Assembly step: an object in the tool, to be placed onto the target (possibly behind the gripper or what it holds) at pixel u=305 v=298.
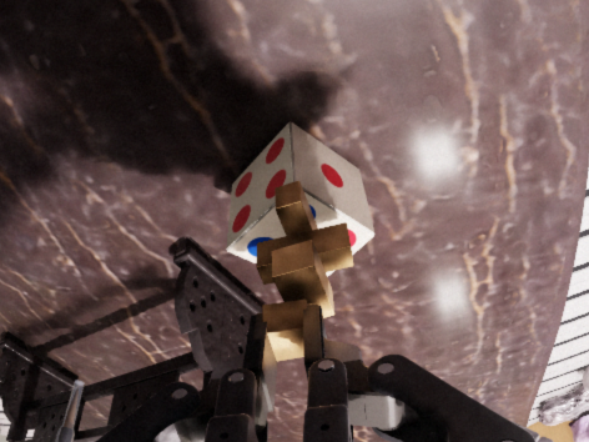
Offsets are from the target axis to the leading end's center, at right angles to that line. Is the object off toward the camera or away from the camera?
away from the camera
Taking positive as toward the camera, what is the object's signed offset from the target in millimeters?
-3.8 mm
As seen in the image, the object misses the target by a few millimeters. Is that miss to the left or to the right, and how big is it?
To the left, 6.7 mm
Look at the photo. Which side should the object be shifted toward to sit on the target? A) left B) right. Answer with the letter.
B
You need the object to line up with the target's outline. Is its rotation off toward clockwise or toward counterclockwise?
It's off toward clockwise.
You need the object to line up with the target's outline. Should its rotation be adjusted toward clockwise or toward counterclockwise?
It should be adjusted toward counterclockwise.
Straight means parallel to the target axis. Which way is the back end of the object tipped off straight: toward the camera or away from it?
The back end is tipped toward the camera.
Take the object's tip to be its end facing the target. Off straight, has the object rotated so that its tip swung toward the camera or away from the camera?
Away from the camera
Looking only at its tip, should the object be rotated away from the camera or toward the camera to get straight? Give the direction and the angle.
Toward the camera, 4°
